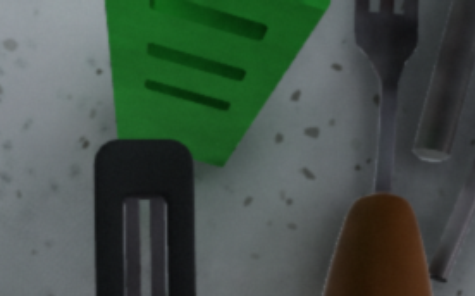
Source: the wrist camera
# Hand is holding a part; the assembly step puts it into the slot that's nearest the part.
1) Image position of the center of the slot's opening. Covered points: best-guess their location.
(196, 62)
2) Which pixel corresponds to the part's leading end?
(144, 141)
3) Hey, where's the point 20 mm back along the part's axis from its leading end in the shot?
(145, 265)
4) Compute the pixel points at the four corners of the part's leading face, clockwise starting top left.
(98, 137), (187, 136), (187, 146), (102, 146)
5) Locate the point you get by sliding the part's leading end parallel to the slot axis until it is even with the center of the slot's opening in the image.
(166, 48)
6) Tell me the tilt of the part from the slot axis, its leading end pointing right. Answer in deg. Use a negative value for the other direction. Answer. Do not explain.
-14
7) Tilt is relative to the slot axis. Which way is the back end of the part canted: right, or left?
It's canted right.
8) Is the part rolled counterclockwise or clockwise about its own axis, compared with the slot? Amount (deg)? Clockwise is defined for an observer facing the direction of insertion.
counterclockwise, 4 degrees
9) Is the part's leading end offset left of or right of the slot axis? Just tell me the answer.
left
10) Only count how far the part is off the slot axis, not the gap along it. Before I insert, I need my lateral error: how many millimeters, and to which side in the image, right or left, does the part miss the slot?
5.2 mm, left
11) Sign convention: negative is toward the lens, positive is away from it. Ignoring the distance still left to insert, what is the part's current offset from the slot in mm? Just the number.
-2.4
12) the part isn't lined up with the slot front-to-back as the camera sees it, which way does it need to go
back, away from the camera
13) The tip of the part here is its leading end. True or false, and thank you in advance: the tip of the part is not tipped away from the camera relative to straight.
False
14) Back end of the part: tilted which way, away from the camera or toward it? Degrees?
Toward the camera, 4°
